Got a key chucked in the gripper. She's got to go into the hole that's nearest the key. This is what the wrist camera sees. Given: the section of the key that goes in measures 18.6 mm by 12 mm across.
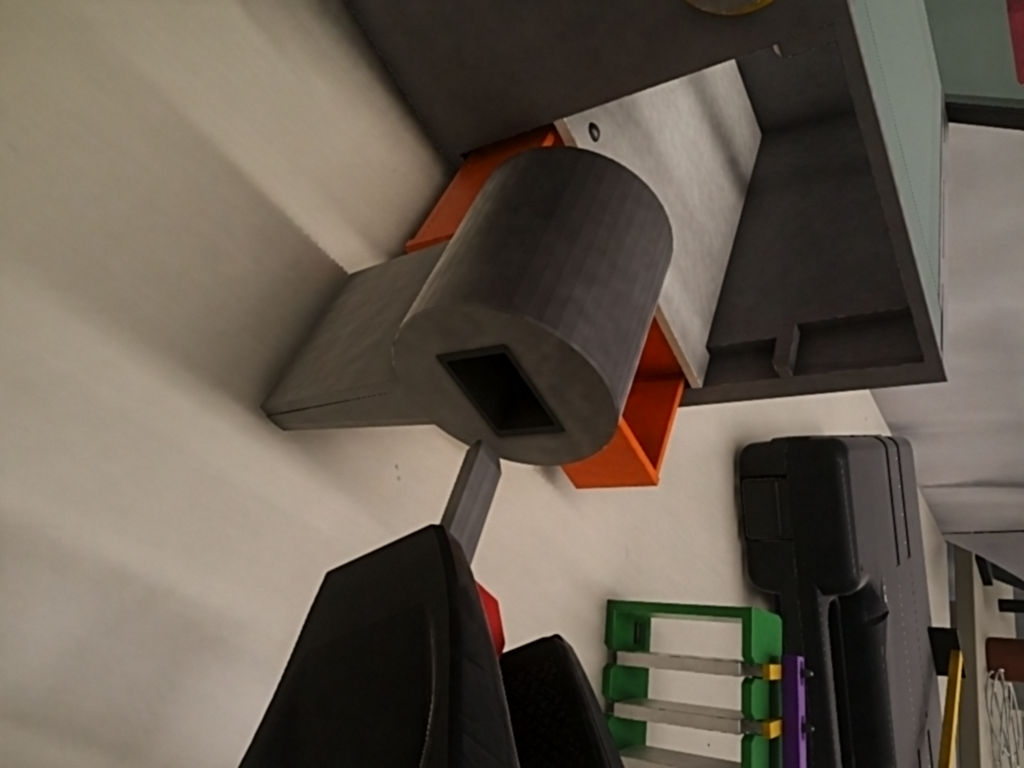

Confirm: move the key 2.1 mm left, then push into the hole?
Not yet. Tilt the key's rear end 3.4° left, pivoting on its leading end. Then make that move, and guide it straight in.
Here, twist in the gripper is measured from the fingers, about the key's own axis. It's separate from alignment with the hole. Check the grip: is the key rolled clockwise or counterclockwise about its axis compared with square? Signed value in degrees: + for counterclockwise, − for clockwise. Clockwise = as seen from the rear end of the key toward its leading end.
0.3
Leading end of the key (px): [489, 449]
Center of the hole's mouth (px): [501, 394]
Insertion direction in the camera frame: [0.32, -0.73, 0.60]
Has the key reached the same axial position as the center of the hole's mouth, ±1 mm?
No
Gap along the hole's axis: 12.2 mm
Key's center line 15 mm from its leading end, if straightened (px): [459, 517]
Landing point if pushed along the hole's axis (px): [510, 399]
